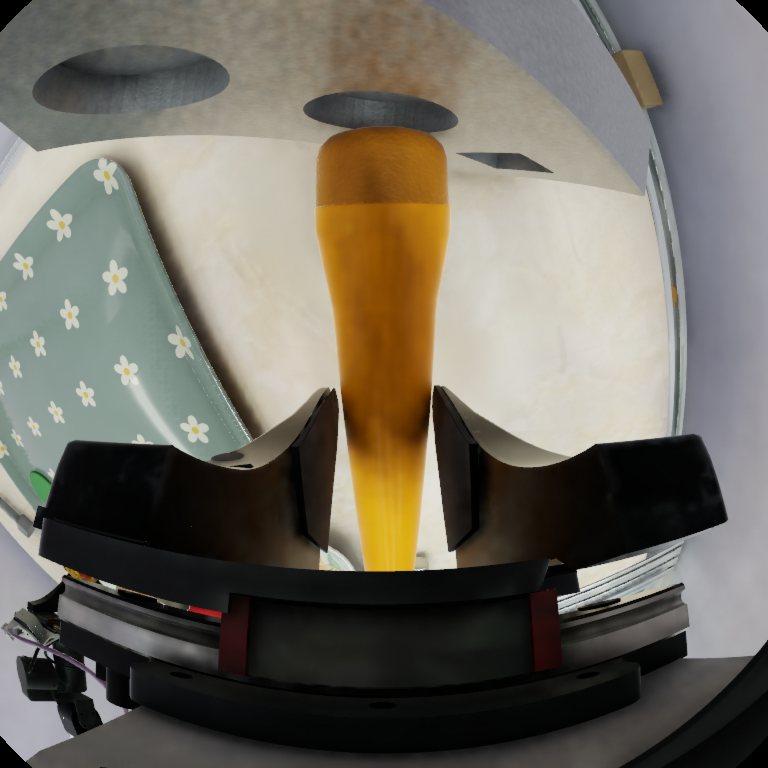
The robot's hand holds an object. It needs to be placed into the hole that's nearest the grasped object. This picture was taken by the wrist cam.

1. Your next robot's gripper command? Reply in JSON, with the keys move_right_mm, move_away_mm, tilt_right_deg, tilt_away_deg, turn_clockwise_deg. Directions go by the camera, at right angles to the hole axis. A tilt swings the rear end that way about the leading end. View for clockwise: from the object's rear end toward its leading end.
{"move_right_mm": -0.5, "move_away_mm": -17.8, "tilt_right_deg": -6, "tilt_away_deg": 0, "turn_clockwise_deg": 0}
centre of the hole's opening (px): (380, 115)
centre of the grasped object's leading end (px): (380, 131)
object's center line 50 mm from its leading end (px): (383, 272)
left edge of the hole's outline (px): (304, 112)
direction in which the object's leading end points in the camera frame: [-0.02, -0.89, -0.45]
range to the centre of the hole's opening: 11.3 cm
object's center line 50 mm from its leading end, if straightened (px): (368, 271)
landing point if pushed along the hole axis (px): (381, 129)
